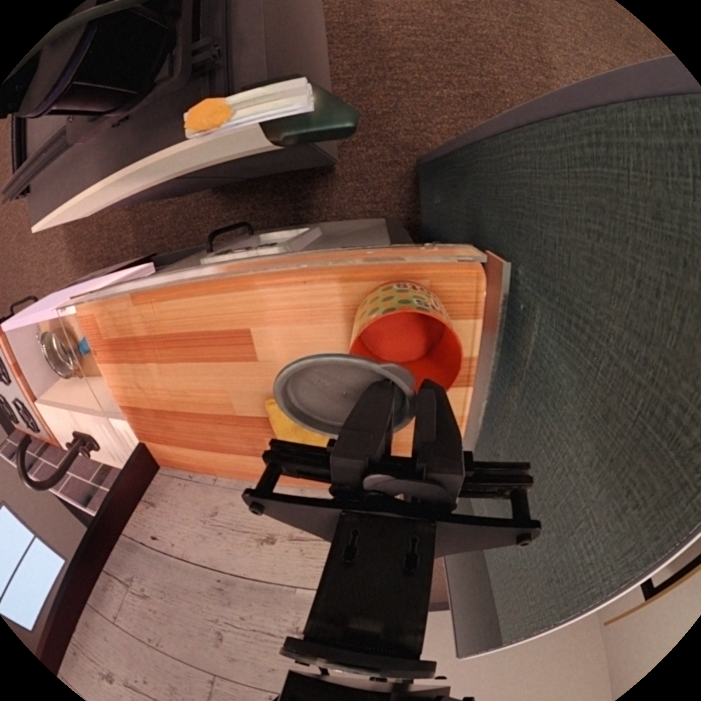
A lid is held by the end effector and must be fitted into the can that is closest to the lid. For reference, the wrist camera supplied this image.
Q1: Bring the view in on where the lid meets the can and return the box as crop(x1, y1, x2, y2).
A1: crop(190, 240, 560, 610)
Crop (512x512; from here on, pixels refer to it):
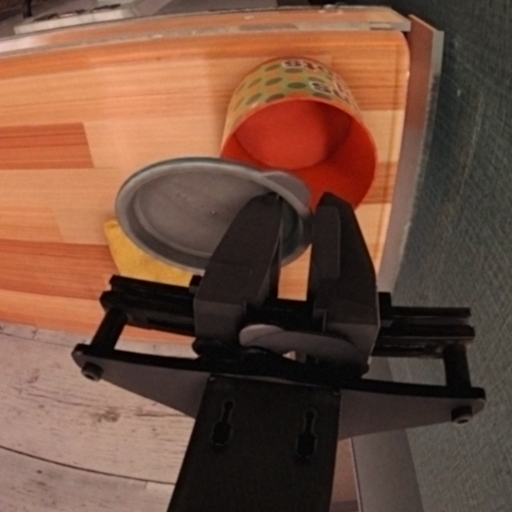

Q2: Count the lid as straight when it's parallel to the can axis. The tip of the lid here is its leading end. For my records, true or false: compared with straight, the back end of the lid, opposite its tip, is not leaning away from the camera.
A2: False

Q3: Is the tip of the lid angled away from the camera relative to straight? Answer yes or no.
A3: no

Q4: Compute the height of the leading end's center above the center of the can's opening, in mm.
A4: 29.0 mm

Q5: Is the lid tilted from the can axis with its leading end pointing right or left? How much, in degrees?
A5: right, 2 degrees

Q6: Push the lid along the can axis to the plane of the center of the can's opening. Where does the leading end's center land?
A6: [222, 168]

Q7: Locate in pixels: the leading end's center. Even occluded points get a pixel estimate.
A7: [215, 214]

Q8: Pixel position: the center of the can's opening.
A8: [299, 172]

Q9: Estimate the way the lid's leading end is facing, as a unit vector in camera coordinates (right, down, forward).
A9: [0.11, -0.71, 0.69]

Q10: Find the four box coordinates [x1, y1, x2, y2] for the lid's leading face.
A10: [134, 157, 298, 256]

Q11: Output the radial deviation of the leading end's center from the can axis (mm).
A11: 30.1 mm
